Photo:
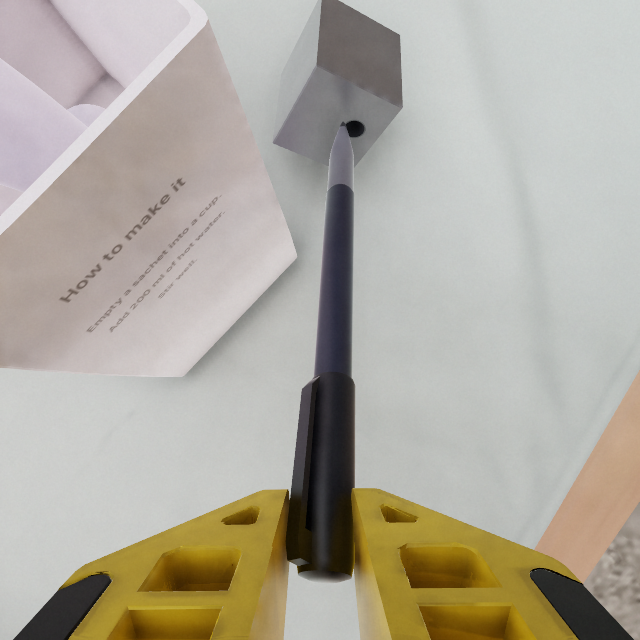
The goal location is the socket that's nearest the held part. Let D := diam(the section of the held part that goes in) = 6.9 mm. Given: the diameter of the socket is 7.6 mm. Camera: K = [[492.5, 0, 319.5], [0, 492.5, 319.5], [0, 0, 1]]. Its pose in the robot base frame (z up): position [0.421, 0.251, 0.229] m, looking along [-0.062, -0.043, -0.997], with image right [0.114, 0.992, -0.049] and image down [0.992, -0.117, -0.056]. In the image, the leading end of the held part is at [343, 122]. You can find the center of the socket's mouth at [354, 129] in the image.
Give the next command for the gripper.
Tilt the held part's tail end 11 degrees away from the viewer, pivoting on its leading end. Move the held part 4.1 mm to the right and 5.6 mm away from the viewer. Then push it straight in.
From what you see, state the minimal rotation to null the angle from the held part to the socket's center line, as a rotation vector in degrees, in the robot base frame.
[2, 11, 0]
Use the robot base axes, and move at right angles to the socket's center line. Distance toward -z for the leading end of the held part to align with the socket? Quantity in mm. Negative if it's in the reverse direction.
5.2
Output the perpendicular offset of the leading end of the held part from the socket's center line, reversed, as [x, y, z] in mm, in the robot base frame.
[2.8, 3.7, -5.2]
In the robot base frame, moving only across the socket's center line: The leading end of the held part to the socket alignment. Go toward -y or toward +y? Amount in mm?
3.7 mm +y
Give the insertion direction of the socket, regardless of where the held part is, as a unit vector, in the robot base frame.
[-0.91, 0.13, -0.40]
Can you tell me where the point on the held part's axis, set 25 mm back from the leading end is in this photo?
[341, 163]
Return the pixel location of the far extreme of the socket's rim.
[353, 137]
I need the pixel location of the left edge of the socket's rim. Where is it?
[343, 129]
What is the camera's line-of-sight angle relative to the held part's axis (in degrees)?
30
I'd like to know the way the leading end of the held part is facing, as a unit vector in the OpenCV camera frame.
[0.05, -0.79, 0.61]
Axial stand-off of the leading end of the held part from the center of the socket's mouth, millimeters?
2.9 mm
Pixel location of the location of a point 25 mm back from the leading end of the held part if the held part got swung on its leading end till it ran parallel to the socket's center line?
[341, 174]
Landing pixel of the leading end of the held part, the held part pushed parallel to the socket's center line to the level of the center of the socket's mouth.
[343, 116]
